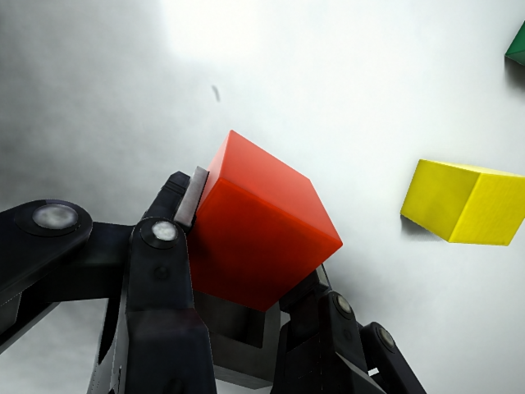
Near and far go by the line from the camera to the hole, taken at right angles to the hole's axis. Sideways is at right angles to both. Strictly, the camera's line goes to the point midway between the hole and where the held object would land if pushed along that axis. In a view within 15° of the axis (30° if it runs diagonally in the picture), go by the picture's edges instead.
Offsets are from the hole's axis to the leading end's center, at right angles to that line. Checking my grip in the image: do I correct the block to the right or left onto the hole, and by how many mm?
Right, 10.2 mm
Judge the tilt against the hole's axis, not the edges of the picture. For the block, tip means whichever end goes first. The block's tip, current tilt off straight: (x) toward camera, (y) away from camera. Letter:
x
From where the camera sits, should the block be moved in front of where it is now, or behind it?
in front
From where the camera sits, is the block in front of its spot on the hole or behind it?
behind
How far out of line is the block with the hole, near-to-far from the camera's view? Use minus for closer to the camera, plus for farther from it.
+3.1 mm
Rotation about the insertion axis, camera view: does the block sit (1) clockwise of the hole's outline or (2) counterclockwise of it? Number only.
2
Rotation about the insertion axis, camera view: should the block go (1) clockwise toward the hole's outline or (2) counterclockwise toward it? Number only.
1
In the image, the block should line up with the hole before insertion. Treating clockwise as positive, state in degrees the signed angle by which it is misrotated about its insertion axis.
-4.9°
